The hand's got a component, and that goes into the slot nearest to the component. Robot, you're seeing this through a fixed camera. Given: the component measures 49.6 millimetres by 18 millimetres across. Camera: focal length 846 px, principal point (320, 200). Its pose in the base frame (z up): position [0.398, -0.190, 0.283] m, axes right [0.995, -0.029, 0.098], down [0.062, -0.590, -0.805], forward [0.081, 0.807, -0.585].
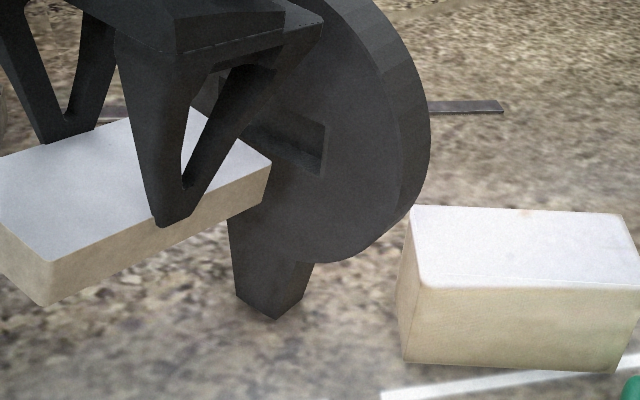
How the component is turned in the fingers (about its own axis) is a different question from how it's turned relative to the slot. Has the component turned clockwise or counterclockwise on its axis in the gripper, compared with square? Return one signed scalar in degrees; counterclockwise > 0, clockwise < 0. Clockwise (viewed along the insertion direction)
-5
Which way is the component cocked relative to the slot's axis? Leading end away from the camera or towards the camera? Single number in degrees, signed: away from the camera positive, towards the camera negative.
5
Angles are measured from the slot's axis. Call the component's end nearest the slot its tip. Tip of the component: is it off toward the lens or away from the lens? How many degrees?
Away from the lens, 5°
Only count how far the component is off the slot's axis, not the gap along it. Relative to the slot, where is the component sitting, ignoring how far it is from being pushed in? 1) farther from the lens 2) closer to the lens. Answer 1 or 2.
1
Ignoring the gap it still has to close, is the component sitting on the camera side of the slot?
No
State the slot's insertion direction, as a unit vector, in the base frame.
[0.62, 0.78, 0.00]
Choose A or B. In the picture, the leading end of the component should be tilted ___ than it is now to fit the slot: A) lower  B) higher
B
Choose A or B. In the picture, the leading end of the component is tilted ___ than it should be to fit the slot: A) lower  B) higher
A
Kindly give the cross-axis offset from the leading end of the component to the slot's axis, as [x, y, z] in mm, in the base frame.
[1.2, -0.9, 0.7]
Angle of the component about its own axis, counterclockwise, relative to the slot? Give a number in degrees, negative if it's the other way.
-7
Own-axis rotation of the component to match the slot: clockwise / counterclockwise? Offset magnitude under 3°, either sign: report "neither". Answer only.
Counterclockwise
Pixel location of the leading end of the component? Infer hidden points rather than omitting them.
(222, 149)
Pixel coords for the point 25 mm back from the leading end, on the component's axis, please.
(176, 168)
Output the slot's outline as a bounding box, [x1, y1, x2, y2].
[217, 75, 325, 176]
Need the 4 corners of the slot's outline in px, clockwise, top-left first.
(218, 75), (325, 126), (319, 176), (217, 124)
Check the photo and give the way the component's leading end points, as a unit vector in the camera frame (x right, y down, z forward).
[0.59, -0.31, 0.74]
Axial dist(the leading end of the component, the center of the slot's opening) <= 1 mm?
No
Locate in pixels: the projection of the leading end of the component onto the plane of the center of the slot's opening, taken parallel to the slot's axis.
(265, 125)
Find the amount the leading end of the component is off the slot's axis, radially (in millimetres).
1.6
